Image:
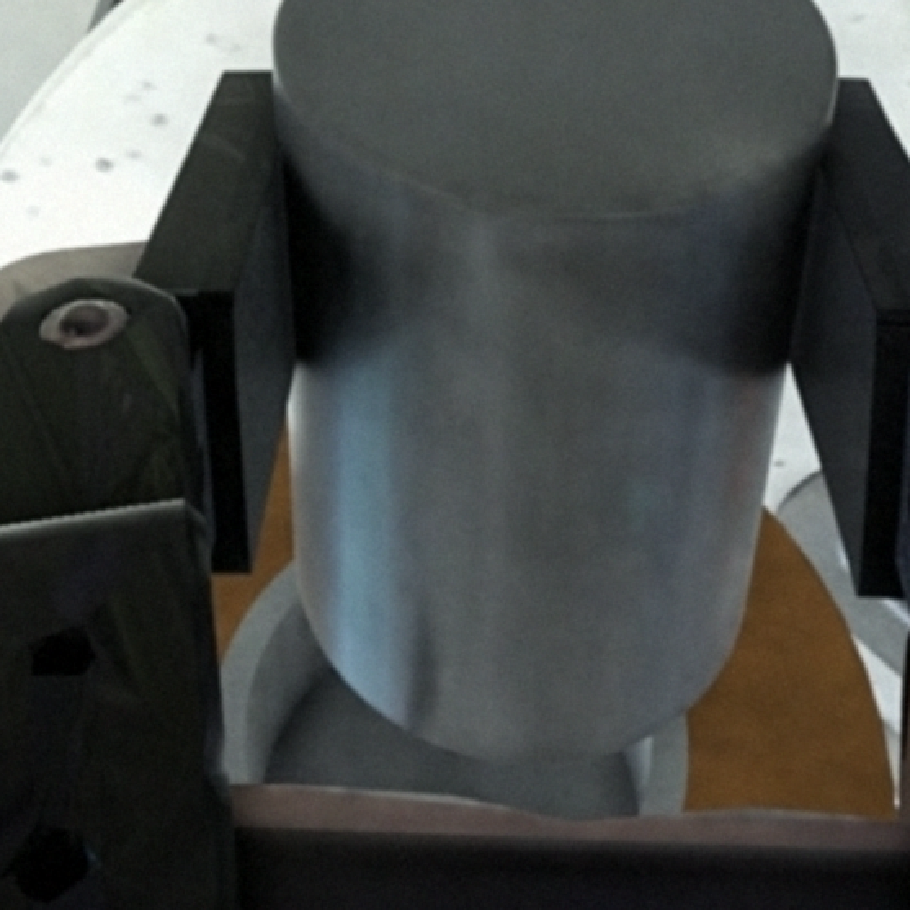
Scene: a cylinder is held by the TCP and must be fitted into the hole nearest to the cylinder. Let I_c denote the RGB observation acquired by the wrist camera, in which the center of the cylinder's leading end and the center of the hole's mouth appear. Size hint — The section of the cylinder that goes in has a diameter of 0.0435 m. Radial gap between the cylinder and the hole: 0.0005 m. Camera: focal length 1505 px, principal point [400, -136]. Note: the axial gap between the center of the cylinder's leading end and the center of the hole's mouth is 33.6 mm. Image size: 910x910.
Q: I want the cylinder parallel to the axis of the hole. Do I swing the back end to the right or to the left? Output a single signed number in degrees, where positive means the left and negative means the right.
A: +1

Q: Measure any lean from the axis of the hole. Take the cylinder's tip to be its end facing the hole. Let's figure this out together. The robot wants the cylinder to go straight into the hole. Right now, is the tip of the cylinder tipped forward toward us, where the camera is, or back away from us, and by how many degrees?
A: Forward toward us, 5 degrees.

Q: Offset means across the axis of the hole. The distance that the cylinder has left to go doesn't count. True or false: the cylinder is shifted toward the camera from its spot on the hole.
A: True

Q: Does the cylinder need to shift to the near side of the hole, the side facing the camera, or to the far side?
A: far

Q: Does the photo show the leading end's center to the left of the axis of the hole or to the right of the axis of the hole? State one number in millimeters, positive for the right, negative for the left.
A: +7

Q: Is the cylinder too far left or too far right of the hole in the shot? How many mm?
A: Right, 7 mm

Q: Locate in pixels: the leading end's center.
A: [518, 546]

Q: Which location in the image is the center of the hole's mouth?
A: [446, 717]

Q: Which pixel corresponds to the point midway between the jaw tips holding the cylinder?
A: [537, 166]

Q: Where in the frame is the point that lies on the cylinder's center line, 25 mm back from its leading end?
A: [529, 360]

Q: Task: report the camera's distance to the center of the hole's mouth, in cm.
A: 19.1 cm

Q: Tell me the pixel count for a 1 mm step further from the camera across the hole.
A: 9.3

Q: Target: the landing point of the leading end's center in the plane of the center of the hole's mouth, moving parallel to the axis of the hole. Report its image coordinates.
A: [512, 726]

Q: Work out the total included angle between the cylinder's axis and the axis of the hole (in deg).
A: 5
